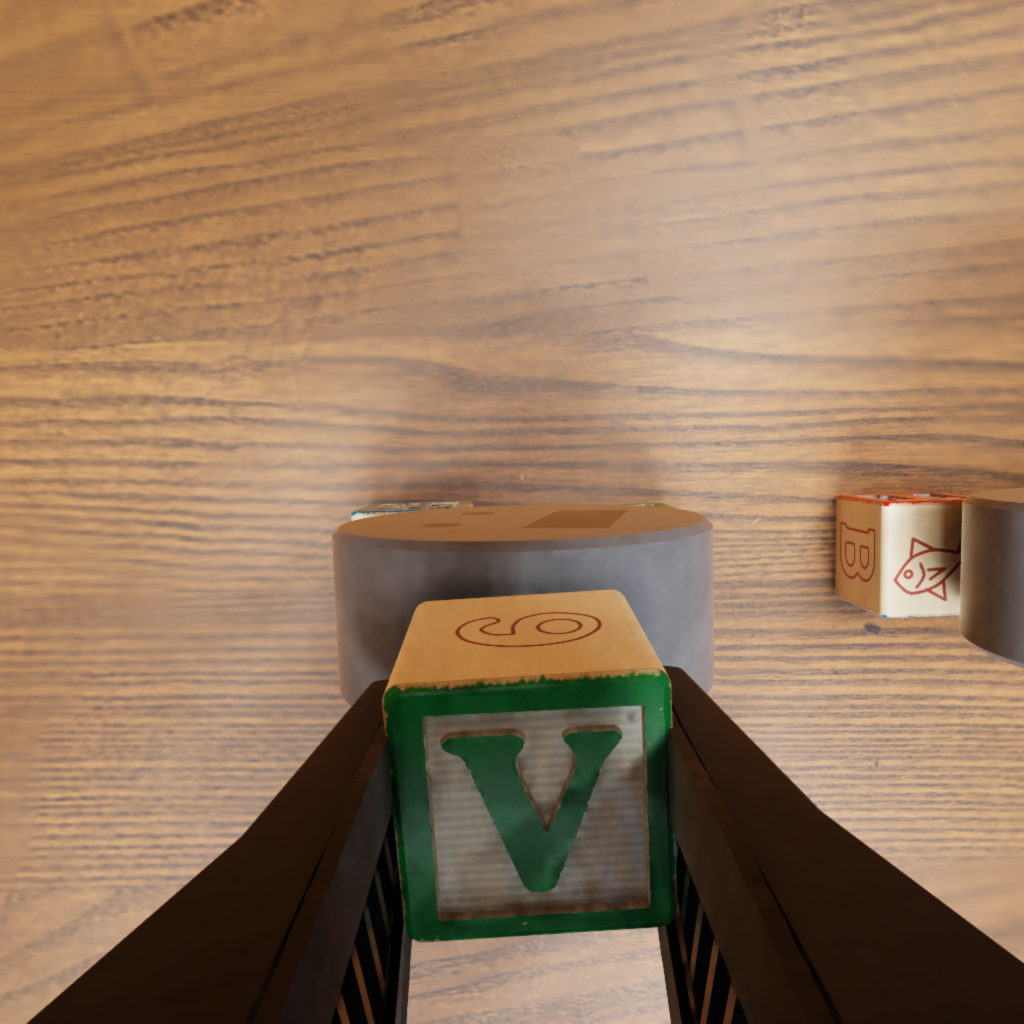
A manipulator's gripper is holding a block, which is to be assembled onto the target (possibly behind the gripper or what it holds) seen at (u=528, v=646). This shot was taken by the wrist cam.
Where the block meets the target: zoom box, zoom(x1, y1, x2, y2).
zoom(330, 460, 820, 950)
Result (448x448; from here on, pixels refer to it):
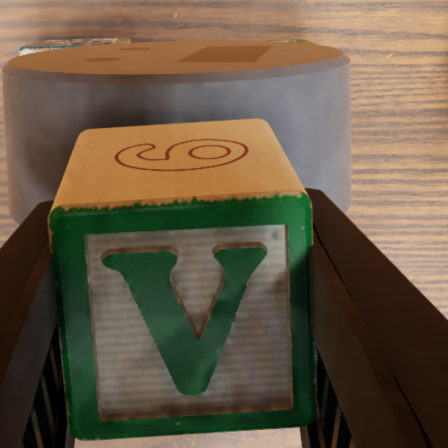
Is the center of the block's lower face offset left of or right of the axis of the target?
left
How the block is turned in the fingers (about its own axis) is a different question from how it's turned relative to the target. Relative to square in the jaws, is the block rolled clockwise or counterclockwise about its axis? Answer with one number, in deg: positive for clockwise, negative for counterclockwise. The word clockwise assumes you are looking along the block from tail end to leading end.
-0.9
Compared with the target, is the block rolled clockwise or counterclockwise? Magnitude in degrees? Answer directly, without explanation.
counterclockwise, 1.8°
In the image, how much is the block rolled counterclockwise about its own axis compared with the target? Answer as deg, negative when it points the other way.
1.8
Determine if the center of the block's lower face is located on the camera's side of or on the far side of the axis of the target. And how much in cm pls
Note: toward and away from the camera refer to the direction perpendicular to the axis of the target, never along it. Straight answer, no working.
far side, 0.37 cm
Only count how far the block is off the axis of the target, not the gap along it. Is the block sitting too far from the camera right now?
Yes
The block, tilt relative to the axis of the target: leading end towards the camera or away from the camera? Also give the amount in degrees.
towards, 5.4°
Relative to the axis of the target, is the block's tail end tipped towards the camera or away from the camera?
away
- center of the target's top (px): [181, 170]
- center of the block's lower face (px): [178, 212]
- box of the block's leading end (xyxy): [76, 115, 276, 305]
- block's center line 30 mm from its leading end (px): [186, 323]
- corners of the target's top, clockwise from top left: [127, 79], [230, 75], [234, 259], [134, 262]
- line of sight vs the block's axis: 23.9°
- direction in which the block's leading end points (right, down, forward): [-0.01, -0.18, 0.98]
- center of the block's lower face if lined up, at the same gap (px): [183, 189]
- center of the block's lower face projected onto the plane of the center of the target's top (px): [177, 192]
